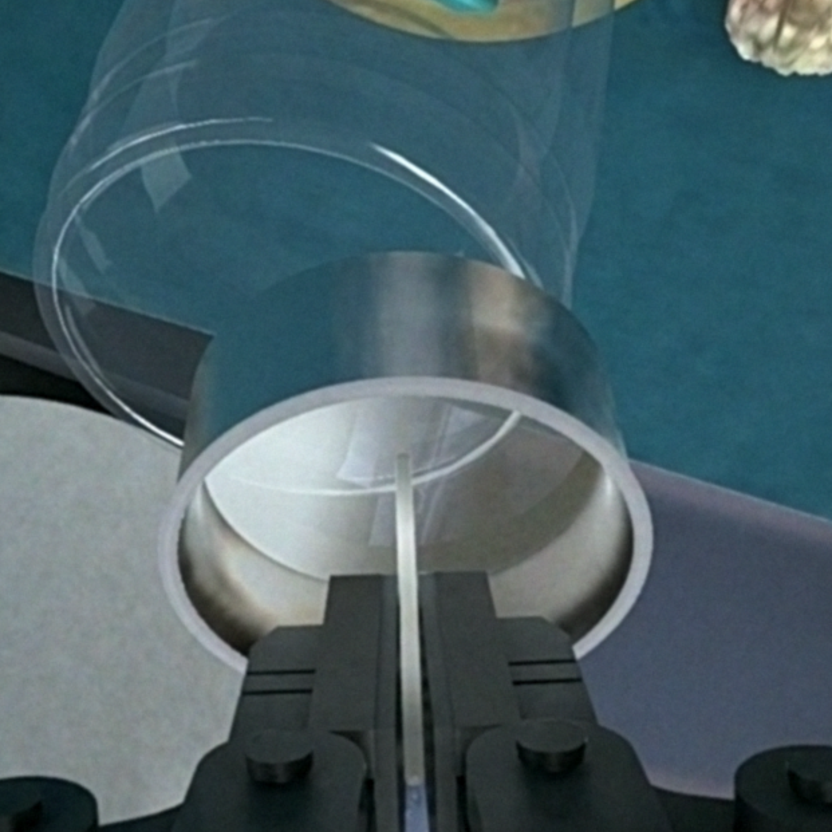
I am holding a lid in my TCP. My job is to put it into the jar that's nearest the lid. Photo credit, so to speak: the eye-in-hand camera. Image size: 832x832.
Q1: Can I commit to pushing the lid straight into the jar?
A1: No. Swing the lid's tail end 9° left and 7° farther from the camera, pivoting on its leading end. Move the lid 15 mm left. Then slide it straight in.
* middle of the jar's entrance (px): [289, 331]
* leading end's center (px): [401, 416]
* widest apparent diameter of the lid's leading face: 421 px
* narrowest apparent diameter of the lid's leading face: 303 px
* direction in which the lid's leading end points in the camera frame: [-0.04, -0.65, 0.76]
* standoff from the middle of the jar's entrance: 8 mm
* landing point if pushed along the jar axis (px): [411, 365]
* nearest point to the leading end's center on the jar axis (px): [275, 381]
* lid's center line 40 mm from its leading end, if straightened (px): [335, 727]
